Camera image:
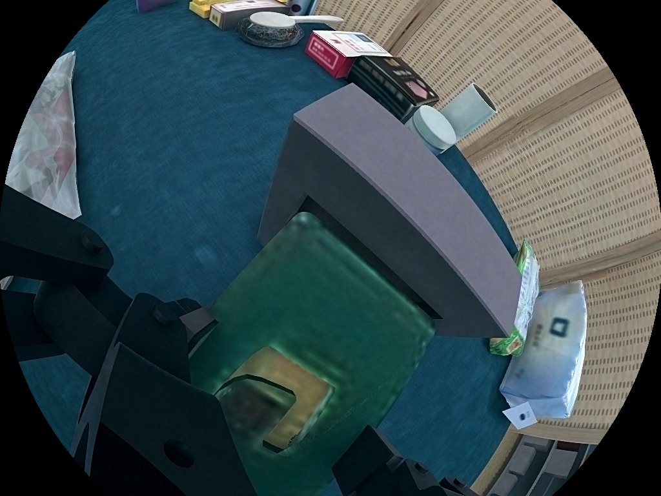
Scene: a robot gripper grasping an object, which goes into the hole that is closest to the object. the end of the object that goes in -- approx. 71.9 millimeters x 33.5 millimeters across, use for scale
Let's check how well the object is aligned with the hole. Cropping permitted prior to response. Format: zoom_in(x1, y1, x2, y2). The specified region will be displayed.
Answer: zoom_in(200, 120, 570, 490)
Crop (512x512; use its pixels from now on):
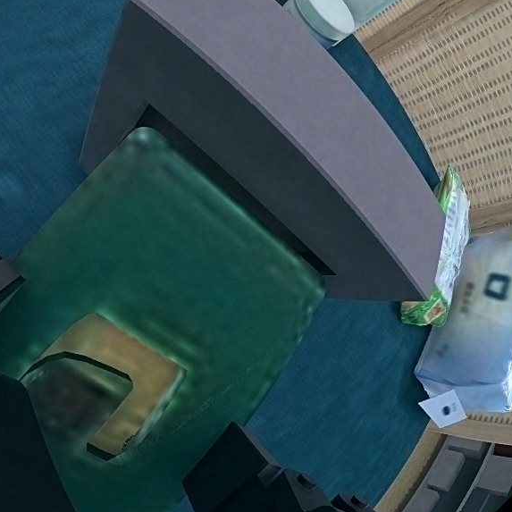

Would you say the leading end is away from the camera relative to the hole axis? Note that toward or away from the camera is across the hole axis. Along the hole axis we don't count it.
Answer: Yes

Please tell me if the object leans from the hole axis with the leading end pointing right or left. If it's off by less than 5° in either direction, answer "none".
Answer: none

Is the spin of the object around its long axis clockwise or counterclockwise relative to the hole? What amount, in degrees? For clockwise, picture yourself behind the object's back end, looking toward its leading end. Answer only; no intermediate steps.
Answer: 0.9° counterclockwise

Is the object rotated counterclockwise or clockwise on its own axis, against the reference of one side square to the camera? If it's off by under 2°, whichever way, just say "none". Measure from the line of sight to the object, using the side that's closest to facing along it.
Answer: Clockwise

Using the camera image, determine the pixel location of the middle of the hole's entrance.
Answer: [221, 208]

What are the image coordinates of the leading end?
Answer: [220, 219]

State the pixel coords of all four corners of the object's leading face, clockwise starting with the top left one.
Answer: [148, 123], [327, 280], [264, 278], [122, 162]

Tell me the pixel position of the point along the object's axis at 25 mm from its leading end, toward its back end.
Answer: [175, 288]

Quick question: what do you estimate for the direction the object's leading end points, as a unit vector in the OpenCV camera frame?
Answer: [0.55, -0.73, 0.41]

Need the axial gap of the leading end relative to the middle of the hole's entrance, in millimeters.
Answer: 2.5

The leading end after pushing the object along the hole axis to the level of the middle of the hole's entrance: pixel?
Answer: [224, 213]

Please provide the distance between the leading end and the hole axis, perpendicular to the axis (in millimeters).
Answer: 2.3
